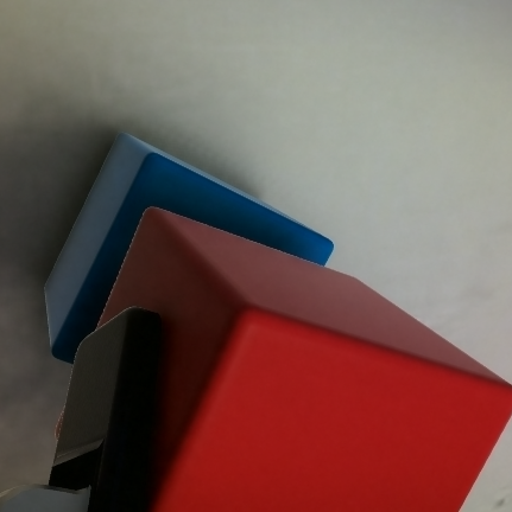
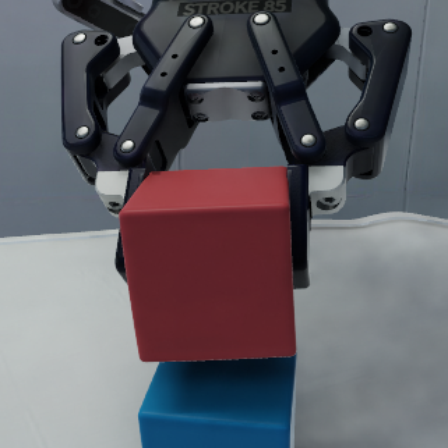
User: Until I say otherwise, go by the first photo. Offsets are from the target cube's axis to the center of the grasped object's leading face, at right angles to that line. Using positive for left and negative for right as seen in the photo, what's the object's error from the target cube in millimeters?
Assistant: +1.9 mm

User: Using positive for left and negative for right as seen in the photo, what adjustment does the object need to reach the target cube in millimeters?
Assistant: -1.9 mm

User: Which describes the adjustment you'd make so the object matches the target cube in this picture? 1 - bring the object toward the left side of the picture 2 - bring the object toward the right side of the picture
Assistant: 2

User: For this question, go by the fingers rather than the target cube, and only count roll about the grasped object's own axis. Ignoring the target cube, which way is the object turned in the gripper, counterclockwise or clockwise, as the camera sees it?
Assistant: It's turned counterclockwise in the gripper.

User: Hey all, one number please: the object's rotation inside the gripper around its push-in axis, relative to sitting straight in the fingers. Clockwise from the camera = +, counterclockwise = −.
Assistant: -5°

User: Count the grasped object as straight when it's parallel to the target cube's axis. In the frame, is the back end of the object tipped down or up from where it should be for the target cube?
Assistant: down

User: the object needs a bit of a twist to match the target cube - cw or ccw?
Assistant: cw

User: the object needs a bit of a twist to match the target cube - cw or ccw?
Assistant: cw

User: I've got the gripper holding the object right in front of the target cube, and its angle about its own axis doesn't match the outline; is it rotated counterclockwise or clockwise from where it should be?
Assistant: It's rotated 5° counterclockwise from where it should be.

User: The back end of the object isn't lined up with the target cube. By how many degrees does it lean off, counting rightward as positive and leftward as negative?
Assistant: +4°

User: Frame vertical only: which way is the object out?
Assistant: Toward the bottom
